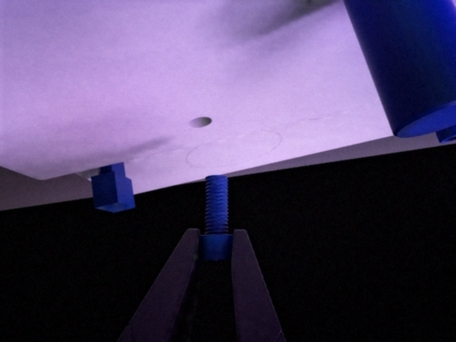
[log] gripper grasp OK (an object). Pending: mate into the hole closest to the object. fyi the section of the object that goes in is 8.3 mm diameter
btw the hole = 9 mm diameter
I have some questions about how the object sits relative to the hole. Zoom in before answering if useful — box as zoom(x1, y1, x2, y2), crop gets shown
zoom(110, 70, 310, 270)
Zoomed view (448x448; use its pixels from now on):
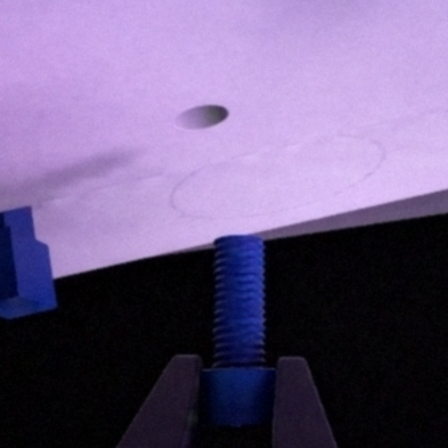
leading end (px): (238, 241)
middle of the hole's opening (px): (201, 118)
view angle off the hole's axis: 66°
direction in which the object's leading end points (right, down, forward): [-0.02, -0.97, 0.26]
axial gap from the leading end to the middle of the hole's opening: 21.7 mm
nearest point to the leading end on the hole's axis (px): (227, 242)
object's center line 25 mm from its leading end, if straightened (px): (273, 399)
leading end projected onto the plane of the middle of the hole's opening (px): (212, 117)
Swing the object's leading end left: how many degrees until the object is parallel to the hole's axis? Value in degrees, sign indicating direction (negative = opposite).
+11
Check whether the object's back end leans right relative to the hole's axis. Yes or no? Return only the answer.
no
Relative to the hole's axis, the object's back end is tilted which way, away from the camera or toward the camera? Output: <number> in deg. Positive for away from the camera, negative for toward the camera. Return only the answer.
0
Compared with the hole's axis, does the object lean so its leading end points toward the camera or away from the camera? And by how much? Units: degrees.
0°
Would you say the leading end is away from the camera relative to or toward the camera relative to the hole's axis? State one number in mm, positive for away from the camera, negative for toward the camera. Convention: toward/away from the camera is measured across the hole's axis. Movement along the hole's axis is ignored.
+0.3
